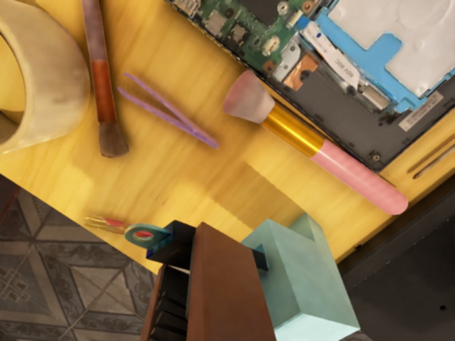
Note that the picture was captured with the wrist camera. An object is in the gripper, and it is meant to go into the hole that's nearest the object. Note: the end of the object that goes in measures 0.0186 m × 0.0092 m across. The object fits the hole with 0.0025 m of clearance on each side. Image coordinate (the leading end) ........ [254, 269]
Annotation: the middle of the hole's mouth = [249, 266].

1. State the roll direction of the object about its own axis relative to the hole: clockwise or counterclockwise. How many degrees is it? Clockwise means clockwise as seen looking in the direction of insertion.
Clockwise, 7 deg
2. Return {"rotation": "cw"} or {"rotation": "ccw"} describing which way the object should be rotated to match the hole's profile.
{"rotation": "ccw"}
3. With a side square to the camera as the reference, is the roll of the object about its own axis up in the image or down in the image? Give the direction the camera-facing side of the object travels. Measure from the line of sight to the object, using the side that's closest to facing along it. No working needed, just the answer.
Up
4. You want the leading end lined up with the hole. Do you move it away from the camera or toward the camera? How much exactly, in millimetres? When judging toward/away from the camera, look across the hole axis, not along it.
Away, 4 mm
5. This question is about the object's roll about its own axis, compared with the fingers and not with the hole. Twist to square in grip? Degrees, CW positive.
-11°
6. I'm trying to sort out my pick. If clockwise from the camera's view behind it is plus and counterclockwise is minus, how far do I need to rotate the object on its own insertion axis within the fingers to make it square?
-11°
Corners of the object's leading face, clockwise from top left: [241, 268], [265, 253], [269, 271], [243, 285]
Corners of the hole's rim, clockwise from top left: [233, 266], [261, 243], [269, 267], [237, 291]
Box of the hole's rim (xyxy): [233, 243, 269, 291]
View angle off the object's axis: 46 deg
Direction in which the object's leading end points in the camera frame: [0.75, 0.43, 0.50]
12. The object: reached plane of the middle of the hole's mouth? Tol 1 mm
Yes
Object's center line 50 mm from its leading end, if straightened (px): [168, 239]
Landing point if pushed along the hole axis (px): [255, 270]
